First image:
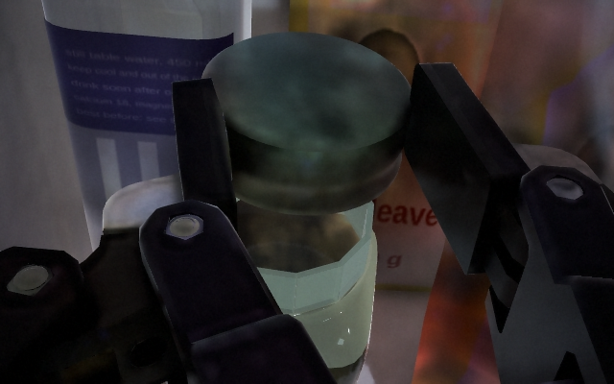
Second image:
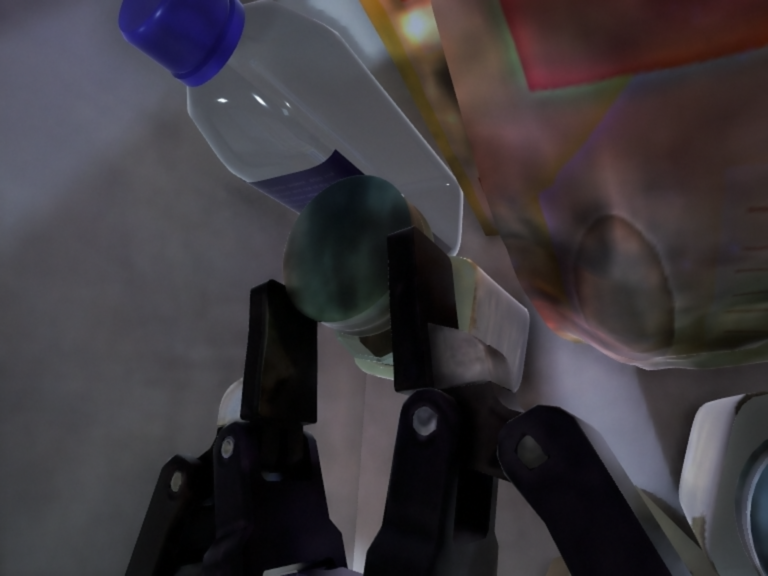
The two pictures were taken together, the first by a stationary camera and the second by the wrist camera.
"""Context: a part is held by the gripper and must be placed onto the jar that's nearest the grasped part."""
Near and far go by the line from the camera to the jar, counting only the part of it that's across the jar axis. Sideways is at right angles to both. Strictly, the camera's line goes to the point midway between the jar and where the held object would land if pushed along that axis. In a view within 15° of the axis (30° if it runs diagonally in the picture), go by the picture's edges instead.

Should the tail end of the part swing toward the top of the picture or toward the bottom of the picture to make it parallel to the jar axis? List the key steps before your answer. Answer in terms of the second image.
Leading end at [368, 264]
10 mm back along its center line: [351, 252]
If it were straight, that would be at [350, 254]
The difference has a component of 2.1 px toward the top of the picture
At about 3.46 px/mm, that's 2.1 / 3.46 = 0.6 mm
Its tail end leans asin(0.6 / 10) = 3° that way, so its leading end points toward the bottom of the picture
Answer: Down
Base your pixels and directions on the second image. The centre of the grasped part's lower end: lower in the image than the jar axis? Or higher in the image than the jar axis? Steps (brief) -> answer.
Leading end at [368, 264], jar at [378, 301]
Gap along the axis ≈ 10.3 mm
Pushed straight on, it lands at [386, 273]
Its miss has a component of 28.5 px toward the top of the picture
Scale that way ≈ 3.06 px/mm
Offset = 28.5 / 3.06 = 9.3 mm
Answer: Higher
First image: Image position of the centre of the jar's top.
[286, 207]
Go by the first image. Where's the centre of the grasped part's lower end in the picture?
[300, 145]
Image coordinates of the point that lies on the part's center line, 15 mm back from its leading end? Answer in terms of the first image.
[306, 86]
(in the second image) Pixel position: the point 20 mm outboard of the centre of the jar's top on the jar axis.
[341, 286]
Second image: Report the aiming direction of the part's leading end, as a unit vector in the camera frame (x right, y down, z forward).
[0.49, 0.30, 0.82]
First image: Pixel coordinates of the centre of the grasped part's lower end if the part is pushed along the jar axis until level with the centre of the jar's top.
[297, 179]
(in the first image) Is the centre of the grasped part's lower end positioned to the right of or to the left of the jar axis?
Right
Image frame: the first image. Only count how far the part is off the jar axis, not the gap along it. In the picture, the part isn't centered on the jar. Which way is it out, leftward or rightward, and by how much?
Rightward, 2.1 mm
